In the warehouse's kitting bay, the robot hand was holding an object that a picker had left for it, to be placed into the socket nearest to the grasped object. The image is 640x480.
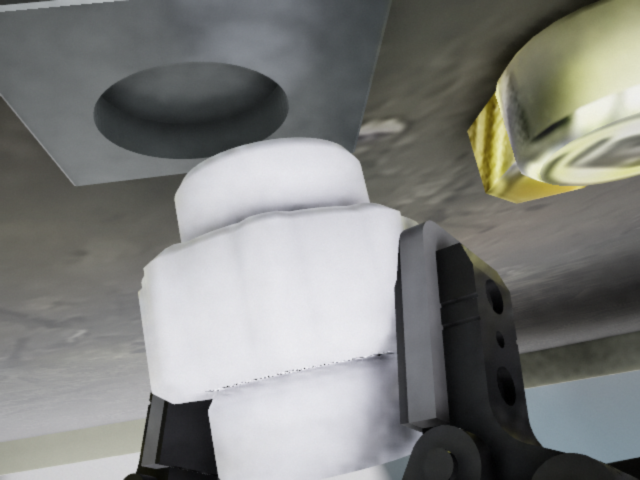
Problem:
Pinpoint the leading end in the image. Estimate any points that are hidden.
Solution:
(267, 176)
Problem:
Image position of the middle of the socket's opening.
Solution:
(194, 117)
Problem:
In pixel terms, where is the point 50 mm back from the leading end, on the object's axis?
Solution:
(310, 394)
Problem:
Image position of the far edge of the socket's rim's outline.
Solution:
(203, 157)
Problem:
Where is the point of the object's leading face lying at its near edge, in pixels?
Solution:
(267, 137)
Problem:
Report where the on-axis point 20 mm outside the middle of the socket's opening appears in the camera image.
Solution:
(203, 195)
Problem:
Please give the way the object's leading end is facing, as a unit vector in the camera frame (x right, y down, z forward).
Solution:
[-0.21, -0.95, 0.25]
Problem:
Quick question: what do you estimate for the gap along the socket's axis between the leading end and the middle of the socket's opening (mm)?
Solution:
17 mm
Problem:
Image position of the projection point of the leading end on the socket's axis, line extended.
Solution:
(201, 183)
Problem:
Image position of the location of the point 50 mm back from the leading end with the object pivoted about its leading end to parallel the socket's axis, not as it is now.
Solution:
(298, 396)
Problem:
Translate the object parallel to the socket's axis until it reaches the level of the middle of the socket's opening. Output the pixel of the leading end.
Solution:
(257, 110)
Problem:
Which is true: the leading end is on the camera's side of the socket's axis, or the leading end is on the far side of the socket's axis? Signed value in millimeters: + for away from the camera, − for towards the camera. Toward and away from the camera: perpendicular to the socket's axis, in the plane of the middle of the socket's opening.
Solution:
0
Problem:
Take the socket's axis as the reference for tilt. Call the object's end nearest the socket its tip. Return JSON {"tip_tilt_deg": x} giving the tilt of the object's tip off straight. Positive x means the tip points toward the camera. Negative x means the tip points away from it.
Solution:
{"tip_tilt_deg": 2}
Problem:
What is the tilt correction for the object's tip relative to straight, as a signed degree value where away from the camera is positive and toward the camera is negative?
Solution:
+2°
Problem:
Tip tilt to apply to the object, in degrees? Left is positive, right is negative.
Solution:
-3°
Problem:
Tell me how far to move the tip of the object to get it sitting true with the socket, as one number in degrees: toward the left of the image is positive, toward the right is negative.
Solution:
-3°
